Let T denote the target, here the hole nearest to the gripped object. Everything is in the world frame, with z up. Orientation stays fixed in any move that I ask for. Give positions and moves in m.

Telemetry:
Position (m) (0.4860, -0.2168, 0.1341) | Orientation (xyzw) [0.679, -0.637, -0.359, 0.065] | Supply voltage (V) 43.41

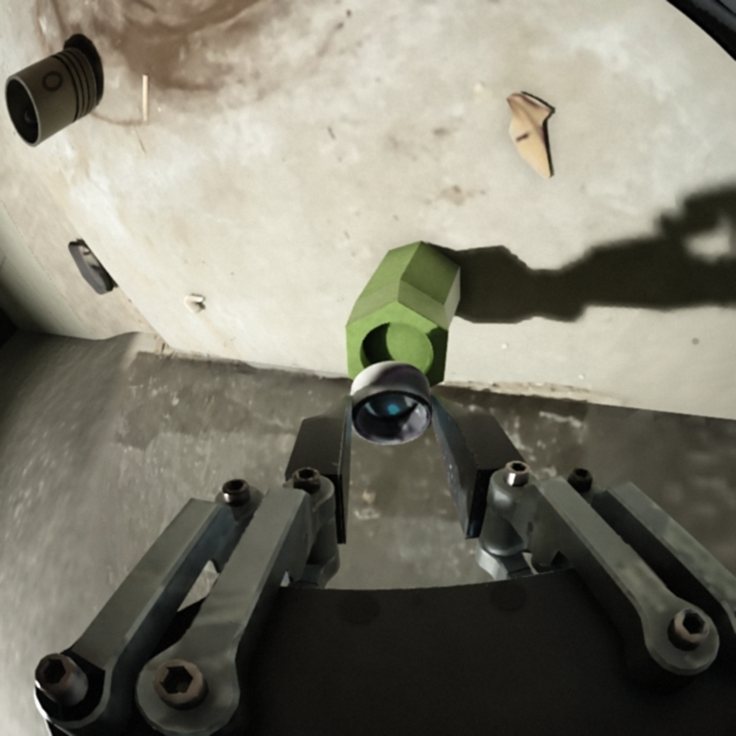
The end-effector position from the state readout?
(0.4860, -0.2168, 0.1341)
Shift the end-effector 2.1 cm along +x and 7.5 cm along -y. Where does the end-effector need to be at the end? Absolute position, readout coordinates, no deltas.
(0.5070, -0.2918, 0.1341)
